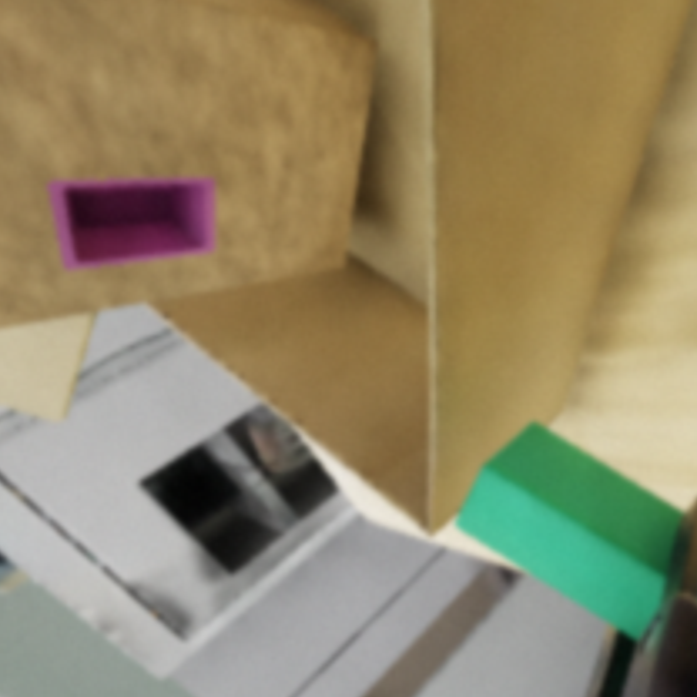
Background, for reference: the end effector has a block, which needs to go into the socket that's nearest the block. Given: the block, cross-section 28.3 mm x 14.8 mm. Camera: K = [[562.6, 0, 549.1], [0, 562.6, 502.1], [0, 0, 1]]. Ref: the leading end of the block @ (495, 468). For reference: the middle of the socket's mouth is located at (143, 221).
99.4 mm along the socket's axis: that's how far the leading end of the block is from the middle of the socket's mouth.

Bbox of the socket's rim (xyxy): [62, 183, 206, 263]
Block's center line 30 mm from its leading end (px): (625, 548)
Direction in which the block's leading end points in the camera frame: [-0.85, -0.53, 0.03]
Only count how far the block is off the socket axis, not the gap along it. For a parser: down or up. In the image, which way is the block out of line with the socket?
up
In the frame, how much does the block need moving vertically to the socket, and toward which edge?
4 mm, toward the bottom edge
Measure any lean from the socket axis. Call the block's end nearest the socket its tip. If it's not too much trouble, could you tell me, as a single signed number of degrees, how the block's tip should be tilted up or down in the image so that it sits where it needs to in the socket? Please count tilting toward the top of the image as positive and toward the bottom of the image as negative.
+6°
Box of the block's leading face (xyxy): [450, 418, 533, 527]
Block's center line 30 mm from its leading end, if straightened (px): (617, 562)
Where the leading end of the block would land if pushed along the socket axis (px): (156, 207)
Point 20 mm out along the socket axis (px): (204, 269)
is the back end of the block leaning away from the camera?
yes
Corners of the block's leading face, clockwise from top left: (482, 463), (533, 418), (505, 472), (450, 527)
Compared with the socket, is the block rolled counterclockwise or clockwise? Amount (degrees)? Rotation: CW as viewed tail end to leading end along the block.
Clockwise, 11°
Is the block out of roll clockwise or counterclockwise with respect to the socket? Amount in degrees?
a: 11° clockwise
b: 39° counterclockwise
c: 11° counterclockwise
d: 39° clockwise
a
